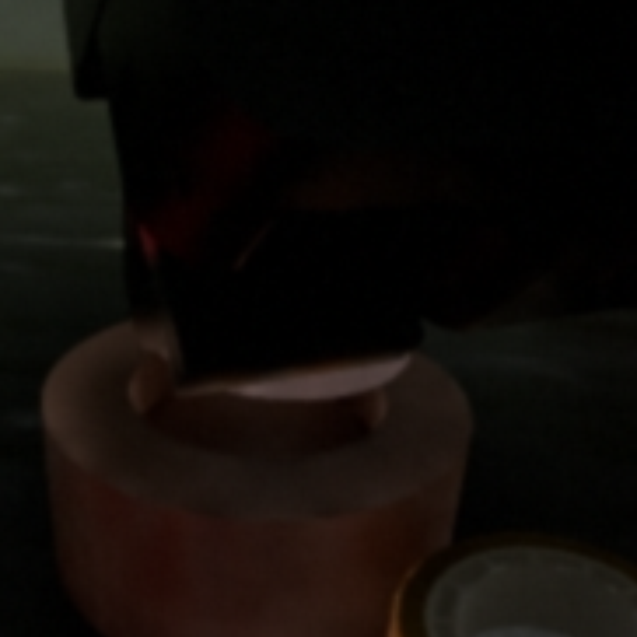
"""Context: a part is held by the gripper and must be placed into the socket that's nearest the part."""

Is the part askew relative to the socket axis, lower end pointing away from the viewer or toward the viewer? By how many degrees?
0°
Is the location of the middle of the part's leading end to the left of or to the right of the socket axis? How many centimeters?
right, 0.38 cm
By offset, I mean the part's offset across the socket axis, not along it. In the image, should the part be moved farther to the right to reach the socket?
No
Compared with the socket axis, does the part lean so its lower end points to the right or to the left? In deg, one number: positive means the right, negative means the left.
0
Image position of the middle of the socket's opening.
(258, 389)
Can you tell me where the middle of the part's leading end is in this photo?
(282, 340)
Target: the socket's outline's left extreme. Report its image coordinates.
(131, 379)
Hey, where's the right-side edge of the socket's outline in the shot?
(385, 397)
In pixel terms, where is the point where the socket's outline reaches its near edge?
(252, 458)
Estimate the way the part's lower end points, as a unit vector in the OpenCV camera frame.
[-0.12, 0.92, 0.36]
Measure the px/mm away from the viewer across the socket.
2.6
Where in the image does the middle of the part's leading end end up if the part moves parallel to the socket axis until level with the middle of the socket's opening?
(279, 391)
